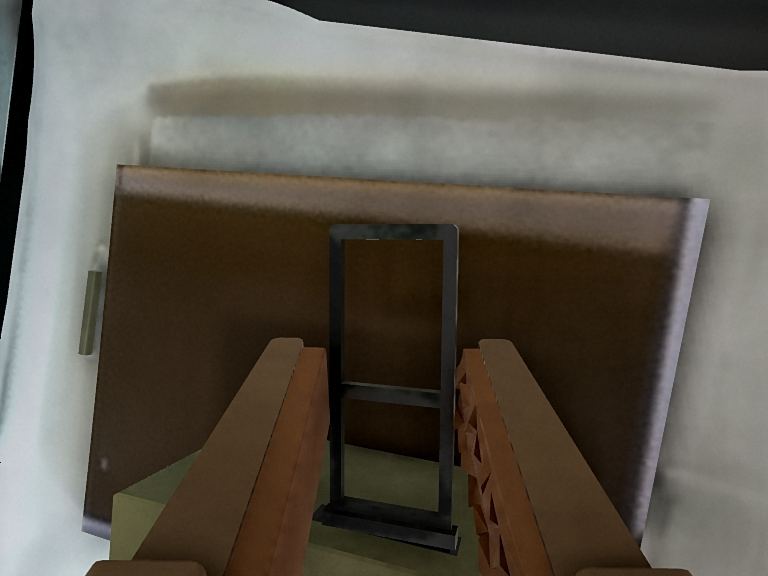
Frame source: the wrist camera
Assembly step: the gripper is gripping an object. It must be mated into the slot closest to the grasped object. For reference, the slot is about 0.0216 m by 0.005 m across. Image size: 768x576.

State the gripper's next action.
Tilt the object's rear end 5 degrees to the right and 3 degrees further from the camera, pivoting on its leading end. Shift the object 9.5 mm further from the camera. Then slide it straight in.
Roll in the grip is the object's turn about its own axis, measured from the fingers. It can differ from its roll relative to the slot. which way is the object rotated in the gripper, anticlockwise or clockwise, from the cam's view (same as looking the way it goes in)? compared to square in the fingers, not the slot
clockwise
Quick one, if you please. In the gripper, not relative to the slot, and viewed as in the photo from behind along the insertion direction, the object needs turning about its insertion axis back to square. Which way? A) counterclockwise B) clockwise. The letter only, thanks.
A
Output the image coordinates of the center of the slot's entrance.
(384, 528)
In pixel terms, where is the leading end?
(388, 532)
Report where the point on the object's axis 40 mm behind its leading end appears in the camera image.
(390, 243)
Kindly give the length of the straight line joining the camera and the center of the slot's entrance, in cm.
8.6 cm
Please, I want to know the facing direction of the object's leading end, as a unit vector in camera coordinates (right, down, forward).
[-0.01, 1.00, 0.09]
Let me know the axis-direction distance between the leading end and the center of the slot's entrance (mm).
4.7 mm
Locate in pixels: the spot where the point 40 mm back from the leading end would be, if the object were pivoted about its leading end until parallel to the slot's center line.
(415, 244)
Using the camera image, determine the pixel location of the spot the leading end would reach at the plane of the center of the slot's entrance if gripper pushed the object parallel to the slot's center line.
(385, 564)
